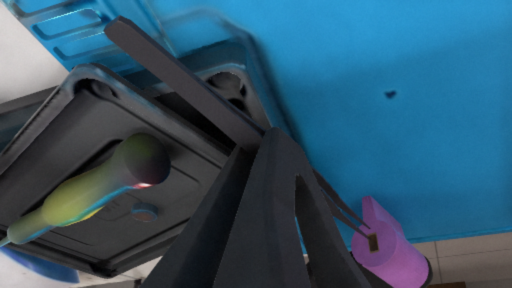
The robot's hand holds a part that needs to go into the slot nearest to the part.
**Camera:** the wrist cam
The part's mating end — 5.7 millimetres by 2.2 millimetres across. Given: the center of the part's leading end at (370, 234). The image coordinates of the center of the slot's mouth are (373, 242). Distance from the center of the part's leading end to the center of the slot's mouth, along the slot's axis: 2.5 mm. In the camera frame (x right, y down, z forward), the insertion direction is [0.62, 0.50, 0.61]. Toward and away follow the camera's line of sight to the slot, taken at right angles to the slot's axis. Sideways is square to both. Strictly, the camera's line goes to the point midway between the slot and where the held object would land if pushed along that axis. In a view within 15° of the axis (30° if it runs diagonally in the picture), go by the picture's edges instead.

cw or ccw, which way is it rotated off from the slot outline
cw
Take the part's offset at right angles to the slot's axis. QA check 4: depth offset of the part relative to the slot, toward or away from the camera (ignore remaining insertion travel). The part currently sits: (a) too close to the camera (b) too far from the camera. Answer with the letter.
b
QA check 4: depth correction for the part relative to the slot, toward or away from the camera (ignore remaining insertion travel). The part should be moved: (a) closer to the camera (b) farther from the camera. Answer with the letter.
a
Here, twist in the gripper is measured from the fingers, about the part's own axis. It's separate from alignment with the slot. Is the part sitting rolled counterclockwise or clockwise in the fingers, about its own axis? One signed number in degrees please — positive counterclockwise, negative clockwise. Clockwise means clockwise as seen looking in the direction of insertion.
-7.3
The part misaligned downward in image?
No
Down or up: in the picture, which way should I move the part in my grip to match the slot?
down
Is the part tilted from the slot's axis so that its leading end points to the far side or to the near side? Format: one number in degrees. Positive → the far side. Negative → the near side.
1.2
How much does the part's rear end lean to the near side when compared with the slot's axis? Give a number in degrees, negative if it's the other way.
1.2
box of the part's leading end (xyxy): [368, 227, 371, 240]
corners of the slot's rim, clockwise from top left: (367, 235), (375, 233), (378, 249), (370, 251)
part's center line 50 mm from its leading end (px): (302, 180)
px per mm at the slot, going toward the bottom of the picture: 2.5
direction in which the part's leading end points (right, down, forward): [0.61, 0.49, 0.62]
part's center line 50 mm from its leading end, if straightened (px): (301, 178)
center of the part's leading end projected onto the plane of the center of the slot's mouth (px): (372, 236)
